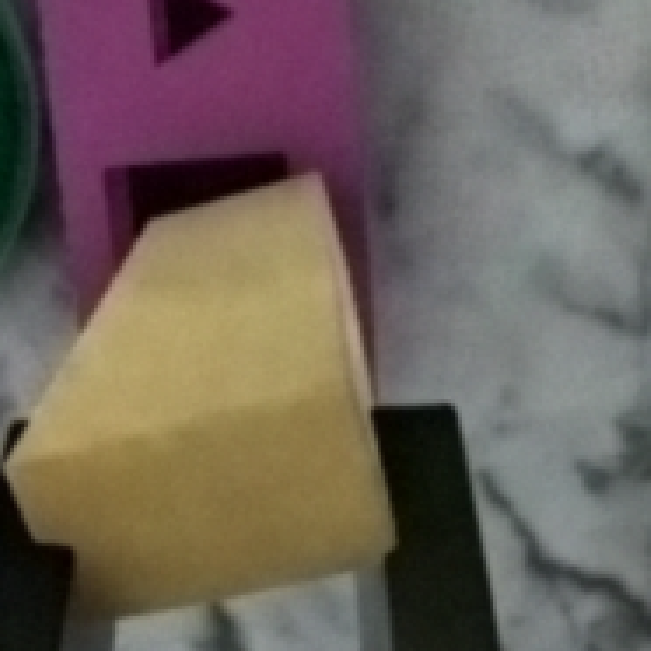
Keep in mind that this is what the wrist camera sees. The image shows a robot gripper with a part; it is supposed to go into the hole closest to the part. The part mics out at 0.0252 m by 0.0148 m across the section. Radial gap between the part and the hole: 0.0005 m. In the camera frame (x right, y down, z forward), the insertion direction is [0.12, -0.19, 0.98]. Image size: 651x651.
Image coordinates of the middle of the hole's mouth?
(198, 213)
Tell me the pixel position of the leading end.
(248, 243)
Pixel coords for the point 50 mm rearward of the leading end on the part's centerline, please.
(225, 382)
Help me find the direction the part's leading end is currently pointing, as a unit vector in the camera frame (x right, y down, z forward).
[0.13, -0.20, 0.97]
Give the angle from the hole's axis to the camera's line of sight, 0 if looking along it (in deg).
13.4°
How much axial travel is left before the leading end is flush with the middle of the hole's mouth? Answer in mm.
Unclear from nearly end-on: about 0 to 11 mm. A look from the side would help.
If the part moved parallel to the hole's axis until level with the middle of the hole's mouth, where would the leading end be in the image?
(248, 239)
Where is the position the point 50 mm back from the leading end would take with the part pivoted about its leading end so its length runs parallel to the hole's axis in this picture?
(232, 378)
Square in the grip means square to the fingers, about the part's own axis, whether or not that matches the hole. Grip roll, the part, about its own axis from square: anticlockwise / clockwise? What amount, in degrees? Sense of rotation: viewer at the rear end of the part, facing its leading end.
anticlockwise, 15.3°
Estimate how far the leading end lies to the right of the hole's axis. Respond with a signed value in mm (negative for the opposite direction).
7.1
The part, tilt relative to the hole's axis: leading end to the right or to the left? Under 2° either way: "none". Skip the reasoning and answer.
none
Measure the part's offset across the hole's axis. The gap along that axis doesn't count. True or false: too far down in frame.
True
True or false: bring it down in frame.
False
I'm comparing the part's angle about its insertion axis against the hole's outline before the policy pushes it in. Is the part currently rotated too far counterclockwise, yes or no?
Yes.
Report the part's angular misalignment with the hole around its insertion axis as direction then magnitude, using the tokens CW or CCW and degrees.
CCW 12.0
